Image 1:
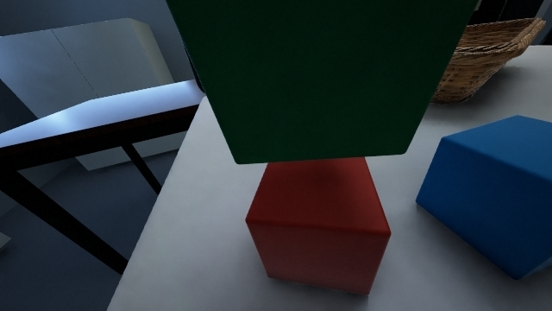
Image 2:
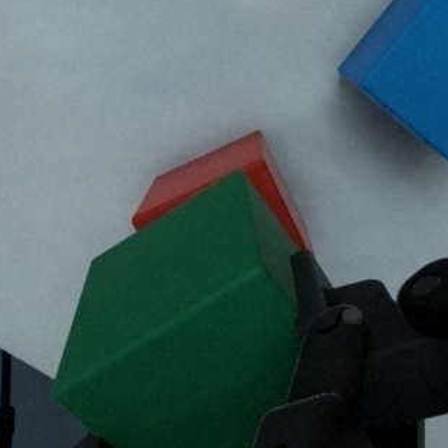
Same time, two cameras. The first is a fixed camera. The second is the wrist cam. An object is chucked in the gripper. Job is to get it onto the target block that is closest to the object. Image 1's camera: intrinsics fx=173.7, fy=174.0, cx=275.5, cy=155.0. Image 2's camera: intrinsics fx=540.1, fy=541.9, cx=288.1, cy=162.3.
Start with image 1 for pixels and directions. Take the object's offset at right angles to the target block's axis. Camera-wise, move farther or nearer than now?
Nearer
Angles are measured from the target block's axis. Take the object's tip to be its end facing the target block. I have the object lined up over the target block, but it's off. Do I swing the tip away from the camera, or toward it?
Toward the camera.
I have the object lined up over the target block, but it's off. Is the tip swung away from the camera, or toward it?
Away from the camera.
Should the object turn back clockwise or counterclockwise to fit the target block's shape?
clockwise
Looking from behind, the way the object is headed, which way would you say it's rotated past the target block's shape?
Counterclockwise.
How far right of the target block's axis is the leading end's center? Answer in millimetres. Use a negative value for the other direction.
-0.5
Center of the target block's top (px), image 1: (313, 177)
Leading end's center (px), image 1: (308, 118)
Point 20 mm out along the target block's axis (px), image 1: (311, 138)
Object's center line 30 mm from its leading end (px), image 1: (306, 27)
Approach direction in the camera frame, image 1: [0.15, 0.82, 0.55]
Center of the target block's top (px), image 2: (228, 251)
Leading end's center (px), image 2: (213, 272)
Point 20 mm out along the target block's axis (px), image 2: (226, 279)
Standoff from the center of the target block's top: 25.7 mm
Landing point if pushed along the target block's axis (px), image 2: (217, 237)
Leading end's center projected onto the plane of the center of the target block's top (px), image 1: (311, 169)
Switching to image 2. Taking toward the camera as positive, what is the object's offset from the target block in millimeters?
4.7 mm
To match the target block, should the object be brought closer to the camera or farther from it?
Farther
